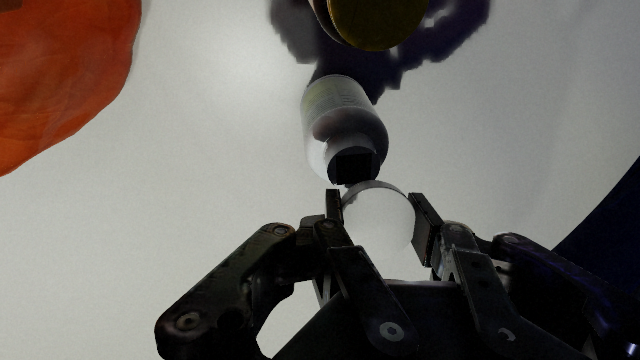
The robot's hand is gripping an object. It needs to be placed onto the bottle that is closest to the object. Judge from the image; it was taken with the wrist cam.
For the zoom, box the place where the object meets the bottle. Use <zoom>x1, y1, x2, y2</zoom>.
<zoom>270, 110, 450, 290</zoom>
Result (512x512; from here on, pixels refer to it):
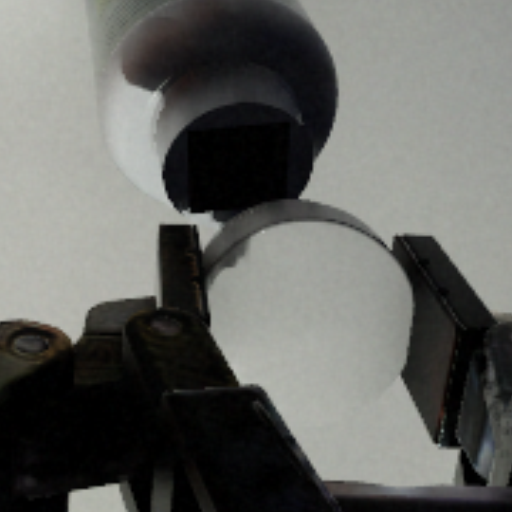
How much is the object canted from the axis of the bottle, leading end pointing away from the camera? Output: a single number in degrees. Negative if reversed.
21
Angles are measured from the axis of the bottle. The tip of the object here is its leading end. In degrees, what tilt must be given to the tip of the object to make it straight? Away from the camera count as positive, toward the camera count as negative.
-21°
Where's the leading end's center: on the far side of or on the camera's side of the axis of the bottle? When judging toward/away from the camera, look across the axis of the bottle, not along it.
Far side
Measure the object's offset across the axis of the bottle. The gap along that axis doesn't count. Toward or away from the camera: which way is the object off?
Away from the camera
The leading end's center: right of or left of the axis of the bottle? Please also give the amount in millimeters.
Right, 1.7 mm
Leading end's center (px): (288,290)
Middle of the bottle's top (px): (238,169)
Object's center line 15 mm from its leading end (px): (301,323)
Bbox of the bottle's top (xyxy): [161, 102, 314, 229]
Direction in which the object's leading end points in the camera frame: [0.00, -0.27, 0.96]
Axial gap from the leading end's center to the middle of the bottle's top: 27.8 mm
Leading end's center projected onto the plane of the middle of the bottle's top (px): (258,204)
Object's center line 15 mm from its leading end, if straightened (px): (307,347)
